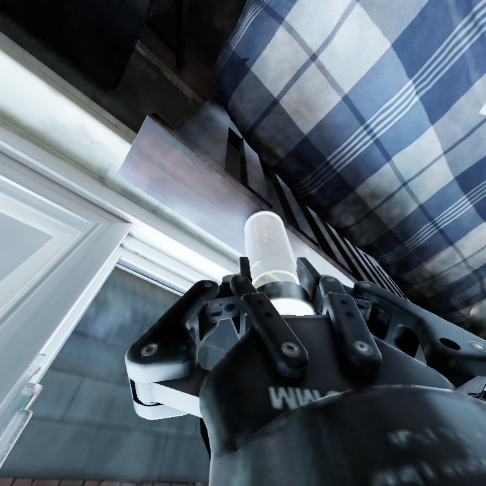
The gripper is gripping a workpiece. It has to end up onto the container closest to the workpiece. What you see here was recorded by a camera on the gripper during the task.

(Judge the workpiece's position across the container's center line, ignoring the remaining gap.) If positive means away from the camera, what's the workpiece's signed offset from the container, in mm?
-4.8 mm

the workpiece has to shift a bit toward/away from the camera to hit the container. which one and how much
away, 4.8 mm
